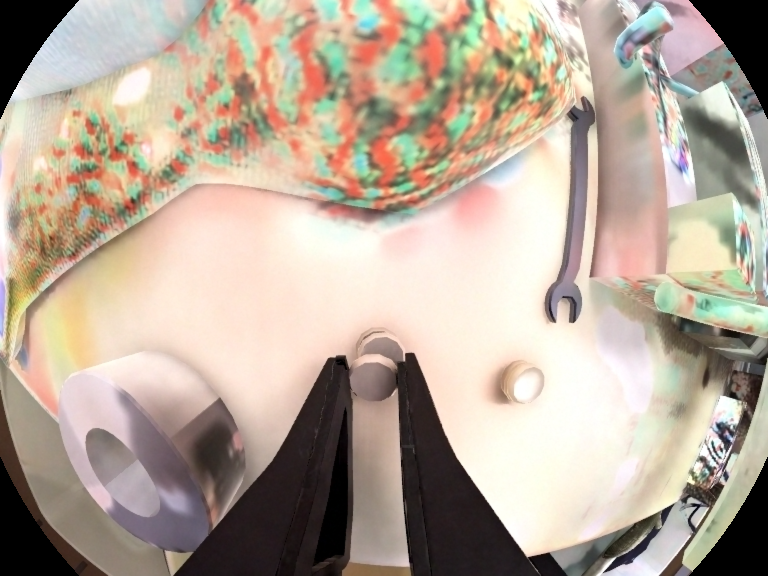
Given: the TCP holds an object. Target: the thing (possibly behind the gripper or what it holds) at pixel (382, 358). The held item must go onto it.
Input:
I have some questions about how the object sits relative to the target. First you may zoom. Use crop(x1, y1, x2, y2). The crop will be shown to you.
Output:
crop(330, 310, 470, 450)
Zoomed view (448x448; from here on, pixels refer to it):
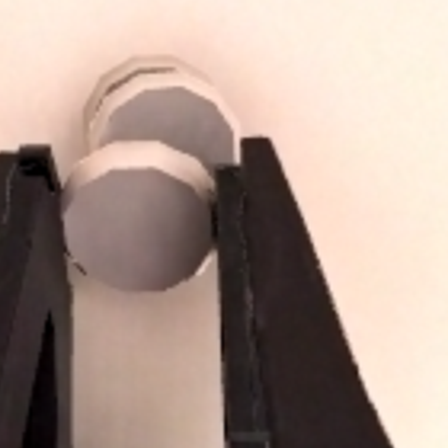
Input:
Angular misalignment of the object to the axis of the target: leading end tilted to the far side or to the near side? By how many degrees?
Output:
11° to the near side
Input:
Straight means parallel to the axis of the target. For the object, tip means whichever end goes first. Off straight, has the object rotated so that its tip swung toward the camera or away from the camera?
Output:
Toward the camera
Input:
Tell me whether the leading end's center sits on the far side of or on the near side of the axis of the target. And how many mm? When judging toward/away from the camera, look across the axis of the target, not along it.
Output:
3.7 mm to the far side
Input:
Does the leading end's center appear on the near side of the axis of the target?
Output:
No
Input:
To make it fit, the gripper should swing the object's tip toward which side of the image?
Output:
Left
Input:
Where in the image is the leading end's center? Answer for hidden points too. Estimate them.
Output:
(141, 209)
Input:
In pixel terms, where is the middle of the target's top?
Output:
(167, 153)
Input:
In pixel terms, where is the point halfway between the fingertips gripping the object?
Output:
(137, 187)
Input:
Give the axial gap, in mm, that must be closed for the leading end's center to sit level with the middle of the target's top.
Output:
Can't tell exactly from nearly end-on: about 1 to 12 mm. A side view would settle it.
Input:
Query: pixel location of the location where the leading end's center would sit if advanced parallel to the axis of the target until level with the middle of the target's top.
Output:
(138, 196)
